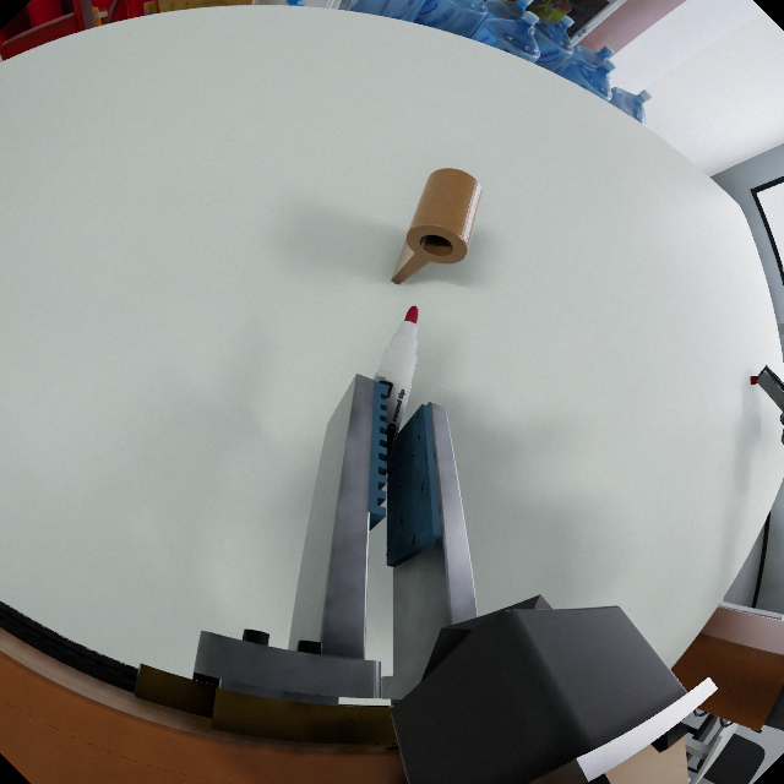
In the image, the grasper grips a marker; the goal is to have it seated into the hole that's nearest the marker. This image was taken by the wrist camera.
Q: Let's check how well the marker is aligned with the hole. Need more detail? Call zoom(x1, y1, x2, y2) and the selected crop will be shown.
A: zoom(340, 170, 620, 450)
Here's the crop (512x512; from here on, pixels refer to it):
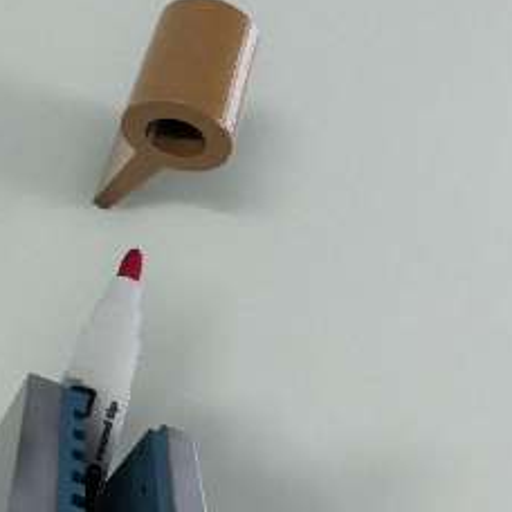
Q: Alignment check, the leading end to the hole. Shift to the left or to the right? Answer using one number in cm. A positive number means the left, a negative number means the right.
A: -0.08
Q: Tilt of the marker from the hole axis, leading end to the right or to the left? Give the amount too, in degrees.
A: Left, 0.7°
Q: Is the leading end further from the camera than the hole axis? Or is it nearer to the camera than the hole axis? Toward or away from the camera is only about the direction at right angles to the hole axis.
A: Nearer
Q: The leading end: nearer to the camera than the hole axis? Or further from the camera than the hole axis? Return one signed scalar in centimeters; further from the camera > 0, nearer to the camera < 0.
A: -0.16
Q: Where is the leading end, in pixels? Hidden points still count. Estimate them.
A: (136, 249)
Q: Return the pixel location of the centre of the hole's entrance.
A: (175, 138)
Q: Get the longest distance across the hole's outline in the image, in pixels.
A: 63 px
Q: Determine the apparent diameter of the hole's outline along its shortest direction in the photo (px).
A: 36 px
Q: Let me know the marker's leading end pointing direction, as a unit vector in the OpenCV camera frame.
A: [0.28, -0.93, 0.23]
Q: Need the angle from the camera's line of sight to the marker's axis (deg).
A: 62.8°
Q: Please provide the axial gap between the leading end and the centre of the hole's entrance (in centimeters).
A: 2.80 cm
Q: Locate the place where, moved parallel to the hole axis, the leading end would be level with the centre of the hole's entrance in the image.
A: (173, 132)
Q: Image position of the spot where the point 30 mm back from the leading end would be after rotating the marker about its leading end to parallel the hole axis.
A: (89, 400)
